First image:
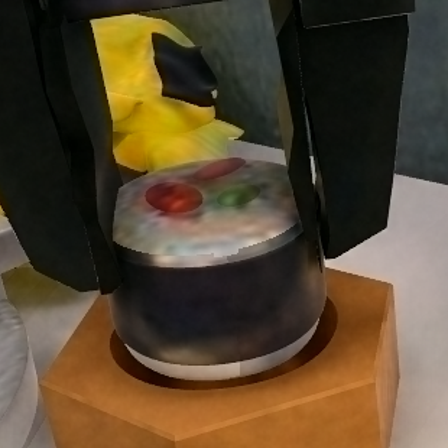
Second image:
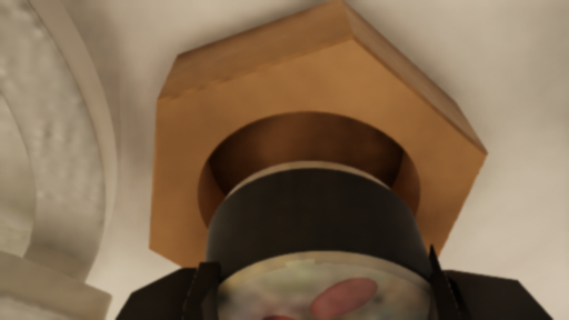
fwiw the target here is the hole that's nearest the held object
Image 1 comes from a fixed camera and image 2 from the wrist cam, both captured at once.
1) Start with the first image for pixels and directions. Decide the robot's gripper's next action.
Swing the held object's back end 3.8° away from the camera, pivoting on its leading end. Shift the held object 0.0033 m away from the camera. Then guide it straight in.
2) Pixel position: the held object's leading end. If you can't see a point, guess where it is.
(221, 330)
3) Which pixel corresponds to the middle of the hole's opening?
(222, 329)
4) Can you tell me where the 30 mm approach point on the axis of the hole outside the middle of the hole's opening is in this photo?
(193, 155)
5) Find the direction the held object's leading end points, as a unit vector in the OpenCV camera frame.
[0.12, 0.83, 0.55]
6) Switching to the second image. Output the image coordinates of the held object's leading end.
(309, 227)
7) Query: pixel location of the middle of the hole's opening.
(308, 206)
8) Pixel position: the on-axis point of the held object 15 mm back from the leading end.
(315, 297)
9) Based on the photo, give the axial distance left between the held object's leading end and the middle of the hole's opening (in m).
0.0016 m
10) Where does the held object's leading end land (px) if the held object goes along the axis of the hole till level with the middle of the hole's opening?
(309, 221)
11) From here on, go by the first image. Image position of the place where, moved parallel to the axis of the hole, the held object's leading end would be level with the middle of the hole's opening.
(223, 339)
